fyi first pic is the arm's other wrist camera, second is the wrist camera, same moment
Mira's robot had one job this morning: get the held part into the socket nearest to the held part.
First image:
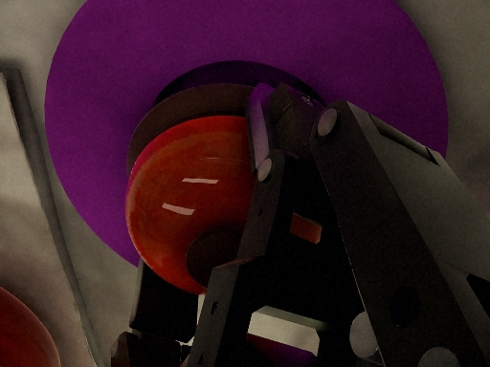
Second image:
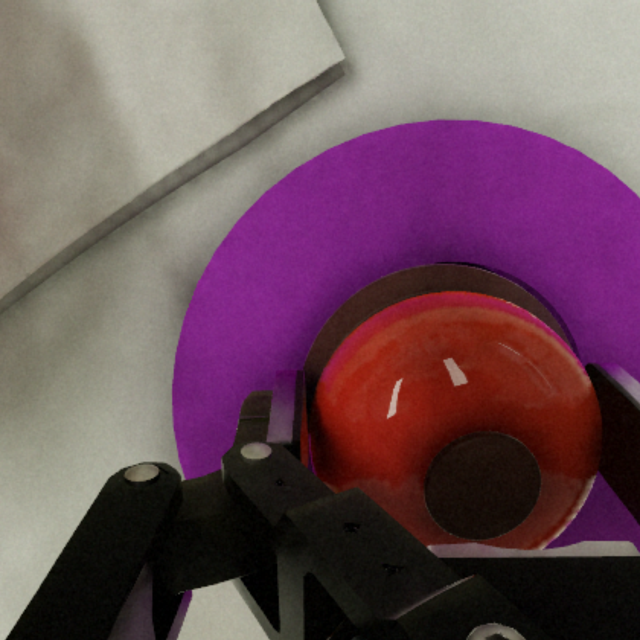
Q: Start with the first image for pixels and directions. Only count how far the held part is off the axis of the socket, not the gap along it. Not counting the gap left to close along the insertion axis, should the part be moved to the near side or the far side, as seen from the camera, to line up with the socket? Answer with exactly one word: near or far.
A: near
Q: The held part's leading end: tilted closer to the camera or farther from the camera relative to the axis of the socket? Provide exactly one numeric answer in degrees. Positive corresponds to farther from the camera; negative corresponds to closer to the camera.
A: -4
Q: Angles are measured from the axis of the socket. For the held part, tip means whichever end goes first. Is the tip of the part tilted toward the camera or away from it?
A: toward
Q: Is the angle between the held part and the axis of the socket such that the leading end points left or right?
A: Left
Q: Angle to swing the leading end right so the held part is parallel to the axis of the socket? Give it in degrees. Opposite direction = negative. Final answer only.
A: 5
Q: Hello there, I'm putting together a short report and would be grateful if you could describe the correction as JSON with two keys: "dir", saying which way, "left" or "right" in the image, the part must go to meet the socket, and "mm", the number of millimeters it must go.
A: {"dir": "right", "mm": 3}
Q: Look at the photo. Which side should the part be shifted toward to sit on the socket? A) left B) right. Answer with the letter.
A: B
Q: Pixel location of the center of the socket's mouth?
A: x=239, y=160
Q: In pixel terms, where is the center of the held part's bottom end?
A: x=228, y=174
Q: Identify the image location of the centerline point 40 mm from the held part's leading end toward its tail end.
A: x=222, y=255
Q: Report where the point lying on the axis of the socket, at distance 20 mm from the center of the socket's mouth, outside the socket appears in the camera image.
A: x=233, y=190
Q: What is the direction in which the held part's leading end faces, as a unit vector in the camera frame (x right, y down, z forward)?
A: [0.02, -0.60, 0.80]
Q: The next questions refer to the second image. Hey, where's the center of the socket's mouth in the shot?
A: x=449, y=402
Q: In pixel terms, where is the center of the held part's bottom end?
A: x=435, y=402
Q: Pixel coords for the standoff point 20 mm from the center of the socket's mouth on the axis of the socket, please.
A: x=472, y=424
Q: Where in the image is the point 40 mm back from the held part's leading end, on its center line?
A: x=476, y=476
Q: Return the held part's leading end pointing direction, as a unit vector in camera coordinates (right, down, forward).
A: [-0.04, -0.26, 0.97]
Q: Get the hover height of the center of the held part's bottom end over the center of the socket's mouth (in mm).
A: 4 mm
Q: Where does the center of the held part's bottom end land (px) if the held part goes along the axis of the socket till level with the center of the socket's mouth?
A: x=431, y=398
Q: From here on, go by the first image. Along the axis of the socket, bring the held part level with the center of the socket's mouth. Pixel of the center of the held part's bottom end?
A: x=230, y=168
